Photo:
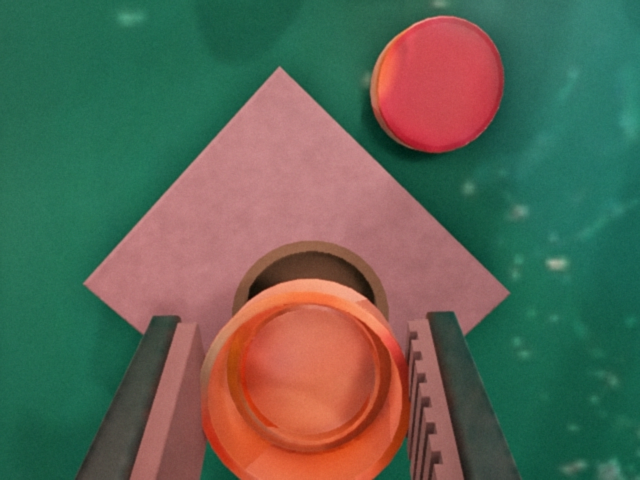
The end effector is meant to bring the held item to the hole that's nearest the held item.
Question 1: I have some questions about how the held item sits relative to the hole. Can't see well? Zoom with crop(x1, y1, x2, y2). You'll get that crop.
crop(100, 90, 490, 480)
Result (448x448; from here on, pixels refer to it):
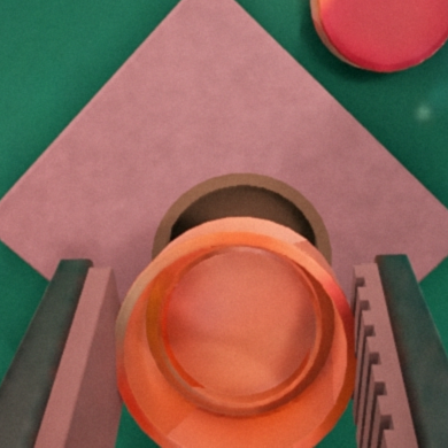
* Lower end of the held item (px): (240, 320)
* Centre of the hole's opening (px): (241, 260)
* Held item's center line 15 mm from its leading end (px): (238, 352)
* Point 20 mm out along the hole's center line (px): (239, 296)
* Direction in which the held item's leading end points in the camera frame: [0.00, -0.06, 1.00]
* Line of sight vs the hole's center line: 20°
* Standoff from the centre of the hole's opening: 42.3 mm
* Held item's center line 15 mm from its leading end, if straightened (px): (237, 369)
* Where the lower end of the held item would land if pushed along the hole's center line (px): (244, 236)
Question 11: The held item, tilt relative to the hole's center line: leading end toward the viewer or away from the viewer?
Away
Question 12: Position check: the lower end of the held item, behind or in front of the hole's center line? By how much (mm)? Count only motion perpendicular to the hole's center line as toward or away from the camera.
In front, 5.5 mm
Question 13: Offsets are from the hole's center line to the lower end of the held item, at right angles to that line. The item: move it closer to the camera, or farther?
Farther
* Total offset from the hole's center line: 5.5 mm
